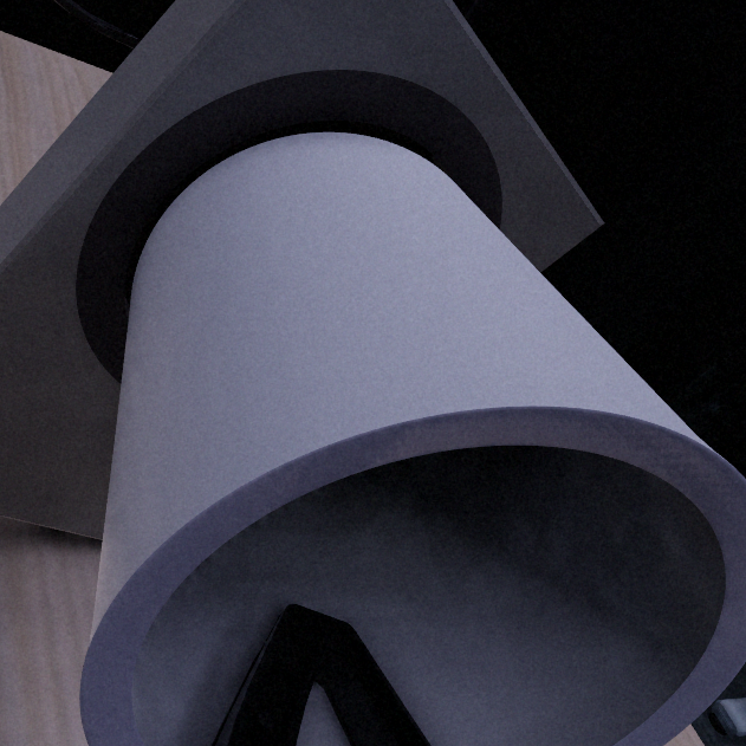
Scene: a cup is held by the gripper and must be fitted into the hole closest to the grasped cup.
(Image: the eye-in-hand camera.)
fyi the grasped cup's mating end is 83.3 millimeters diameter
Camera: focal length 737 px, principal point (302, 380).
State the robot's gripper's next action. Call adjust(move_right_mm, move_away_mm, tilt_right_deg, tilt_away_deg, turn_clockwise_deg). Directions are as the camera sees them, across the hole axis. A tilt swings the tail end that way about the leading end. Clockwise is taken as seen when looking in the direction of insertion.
adjust(0.0, 7.0, 3, 17, 0)
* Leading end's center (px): (317, 316)
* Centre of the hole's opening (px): (301, 281)
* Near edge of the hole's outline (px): (238, 143)
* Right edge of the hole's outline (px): (461, 207)
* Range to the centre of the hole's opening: 18.8 cm
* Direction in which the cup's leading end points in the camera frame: [-0.14, -0.56, 0.82]
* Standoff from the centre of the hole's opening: 19 mm
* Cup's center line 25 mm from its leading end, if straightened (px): (354, 398)
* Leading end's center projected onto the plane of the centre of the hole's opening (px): (292, 263)
